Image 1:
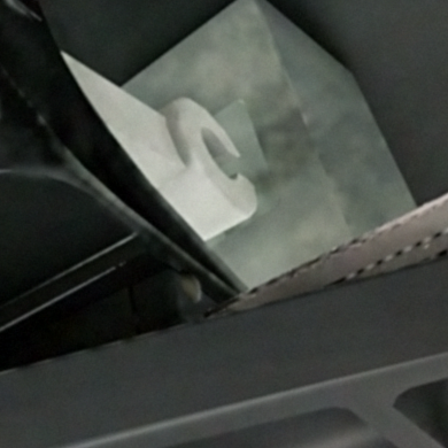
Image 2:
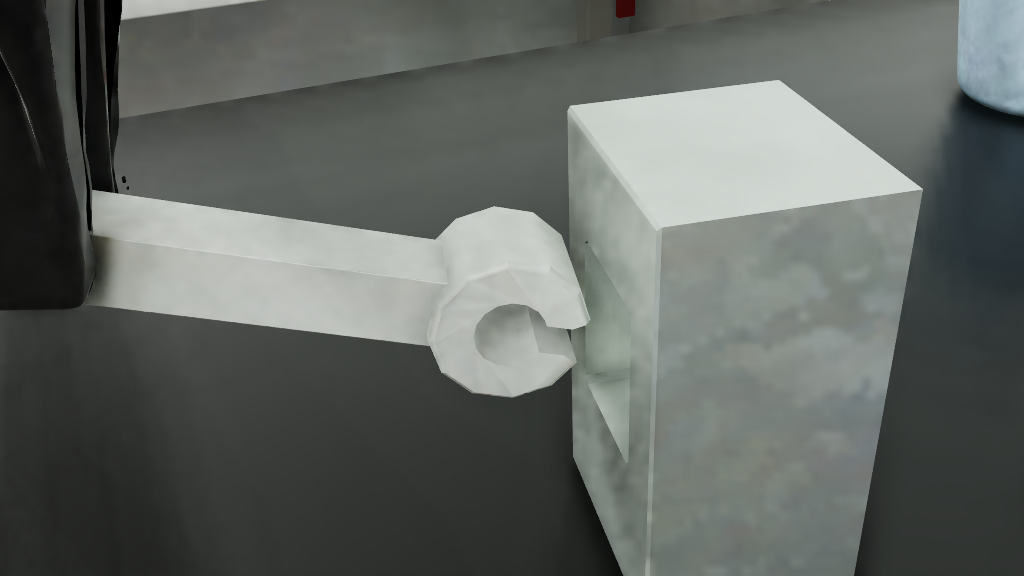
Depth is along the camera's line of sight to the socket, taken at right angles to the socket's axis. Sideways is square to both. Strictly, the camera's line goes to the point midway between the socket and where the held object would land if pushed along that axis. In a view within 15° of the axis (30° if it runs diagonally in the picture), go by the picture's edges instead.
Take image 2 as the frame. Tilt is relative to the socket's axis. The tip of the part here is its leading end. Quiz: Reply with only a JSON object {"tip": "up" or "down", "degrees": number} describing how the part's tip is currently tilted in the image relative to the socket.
{"tip": "down", "degrees": 16}
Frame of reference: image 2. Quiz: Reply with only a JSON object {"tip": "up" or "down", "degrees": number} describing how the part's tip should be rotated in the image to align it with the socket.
{"tip": "up", "degrees": 16}
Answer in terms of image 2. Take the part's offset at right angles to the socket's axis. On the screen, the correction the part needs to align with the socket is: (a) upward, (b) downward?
(b) downward
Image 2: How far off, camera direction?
4.0 mm too close to the camera.
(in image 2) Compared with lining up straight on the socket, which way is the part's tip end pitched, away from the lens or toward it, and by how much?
Away from the lens, 5°
